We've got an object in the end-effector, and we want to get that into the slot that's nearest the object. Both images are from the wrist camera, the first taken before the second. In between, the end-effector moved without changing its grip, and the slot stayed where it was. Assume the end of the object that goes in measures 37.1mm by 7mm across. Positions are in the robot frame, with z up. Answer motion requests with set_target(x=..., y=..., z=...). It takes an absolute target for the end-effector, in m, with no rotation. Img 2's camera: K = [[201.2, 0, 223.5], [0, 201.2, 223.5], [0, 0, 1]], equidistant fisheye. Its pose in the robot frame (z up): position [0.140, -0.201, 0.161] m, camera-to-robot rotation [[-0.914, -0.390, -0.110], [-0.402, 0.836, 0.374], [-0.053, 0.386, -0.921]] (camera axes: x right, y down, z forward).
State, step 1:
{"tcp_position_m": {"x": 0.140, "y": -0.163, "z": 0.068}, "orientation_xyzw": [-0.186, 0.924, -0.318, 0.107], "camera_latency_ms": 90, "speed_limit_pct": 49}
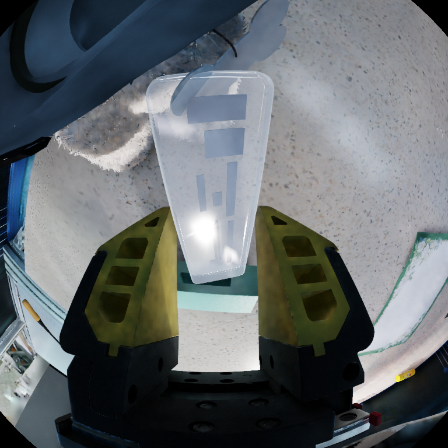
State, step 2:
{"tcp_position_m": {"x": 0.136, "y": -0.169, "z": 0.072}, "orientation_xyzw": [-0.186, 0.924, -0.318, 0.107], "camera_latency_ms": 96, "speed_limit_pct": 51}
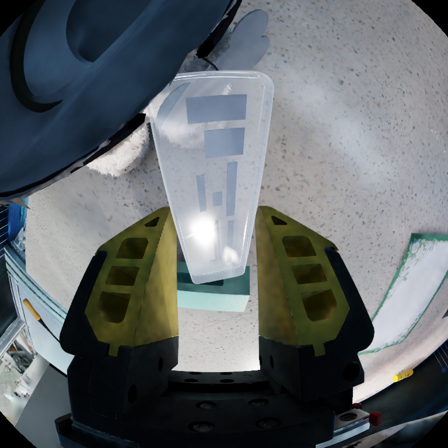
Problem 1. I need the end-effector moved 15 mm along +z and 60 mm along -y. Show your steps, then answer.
Now at {"x": 0.136, "y": -0.169, "z": 0.072}
Move by {"x": 0.000, "y": -0.060, "z": 0.015}
x: 0.136 + 0.000 = 0.136
y: -0.169 - 0.060 = -0.229
z: 0.072 + 0.015 = 0.087
Final answer: set_target(x=0.136, y=-0.229, z=0.087)
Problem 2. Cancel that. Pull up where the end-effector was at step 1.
{"x": 0.140, "y": -0.163, "z": 0.068}
